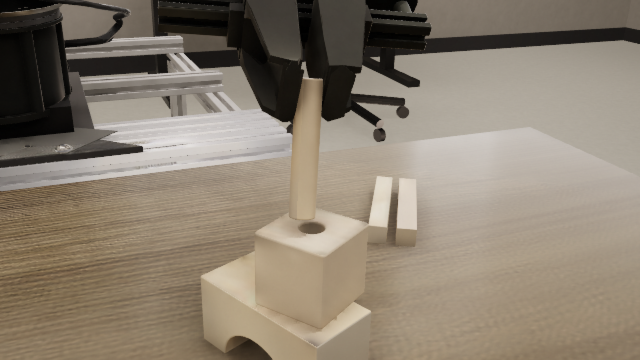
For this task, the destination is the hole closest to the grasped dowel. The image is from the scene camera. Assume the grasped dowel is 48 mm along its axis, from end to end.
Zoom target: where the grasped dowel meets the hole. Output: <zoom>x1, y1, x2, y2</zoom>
<zoom>220, 110, 400, 290</zoom>
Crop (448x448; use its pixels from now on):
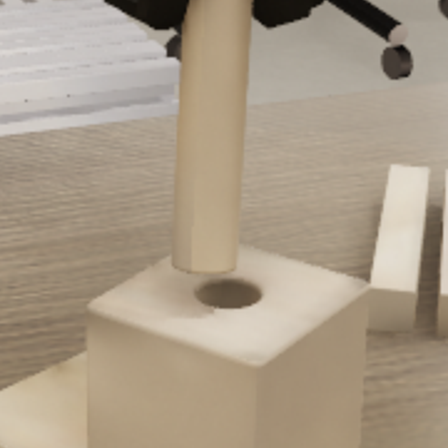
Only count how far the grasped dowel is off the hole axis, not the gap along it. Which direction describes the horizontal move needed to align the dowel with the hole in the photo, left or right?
Right
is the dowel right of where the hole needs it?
no
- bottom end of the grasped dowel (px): (203, 267)
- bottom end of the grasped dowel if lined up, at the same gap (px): (229, 256)
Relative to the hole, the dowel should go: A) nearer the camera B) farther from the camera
B
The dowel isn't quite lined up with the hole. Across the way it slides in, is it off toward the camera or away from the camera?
toward
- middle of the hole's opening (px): (228, 291)
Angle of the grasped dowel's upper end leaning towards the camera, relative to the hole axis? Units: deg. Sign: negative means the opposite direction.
-13.2
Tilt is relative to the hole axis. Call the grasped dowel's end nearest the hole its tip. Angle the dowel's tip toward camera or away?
away
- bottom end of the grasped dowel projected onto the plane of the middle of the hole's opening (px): (203, 303)
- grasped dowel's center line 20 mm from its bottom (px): (211, 125)
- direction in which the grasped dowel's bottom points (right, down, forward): [-0.06, 0.98, 0.17]
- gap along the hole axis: 6 mm
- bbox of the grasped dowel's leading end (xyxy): [170, 259, 237, 275]
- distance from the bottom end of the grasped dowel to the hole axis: 5 mm
